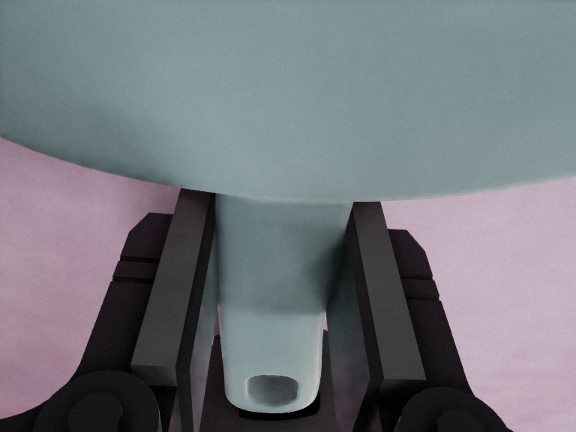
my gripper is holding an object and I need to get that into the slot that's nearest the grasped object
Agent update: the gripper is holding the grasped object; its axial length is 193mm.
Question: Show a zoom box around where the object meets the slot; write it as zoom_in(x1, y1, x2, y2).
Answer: zoom_in(130, 162, 400, 432)
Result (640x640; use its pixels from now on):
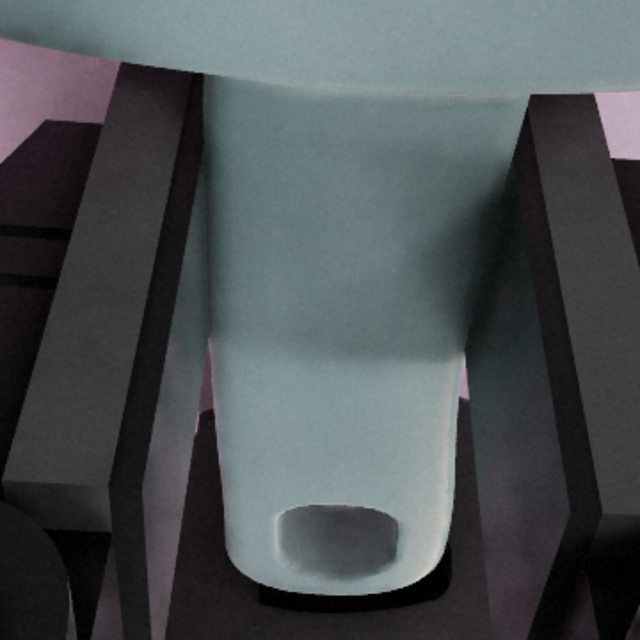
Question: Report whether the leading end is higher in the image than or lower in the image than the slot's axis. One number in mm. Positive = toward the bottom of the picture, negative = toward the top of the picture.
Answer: 0.5
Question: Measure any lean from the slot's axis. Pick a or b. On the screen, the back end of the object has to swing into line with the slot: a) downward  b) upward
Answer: a
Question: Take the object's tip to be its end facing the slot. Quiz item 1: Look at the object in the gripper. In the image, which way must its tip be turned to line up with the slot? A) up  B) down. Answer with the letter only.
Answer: A
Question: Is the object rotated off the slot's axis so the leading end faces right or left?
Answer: left
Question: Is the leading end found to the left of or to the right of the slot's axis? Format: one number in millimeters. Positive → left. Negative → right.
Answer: 0.5
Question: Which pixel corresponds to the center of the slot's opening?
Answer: [346, 569]
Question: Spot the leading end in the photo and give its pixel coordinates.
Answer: [338, 562]
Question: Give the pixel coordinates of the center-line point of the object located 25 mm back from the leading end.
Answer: [338, 454]
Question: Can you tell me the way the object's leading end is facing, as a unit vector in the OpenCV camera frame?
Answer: [-0.02, 0.67, 0.74]
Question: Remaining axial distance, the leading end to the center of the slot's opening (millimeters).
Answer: Can't tell exactly when looking along the axis: roughly 0 to 11 mm. A side view would help.
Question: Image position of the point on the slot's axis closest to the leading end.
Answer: [343, 557]
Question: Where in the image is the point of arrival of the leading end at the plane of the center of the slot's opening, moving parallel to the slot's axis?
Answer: [341, 573]
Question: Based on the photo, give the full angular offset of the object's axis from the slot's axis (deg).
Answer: 12
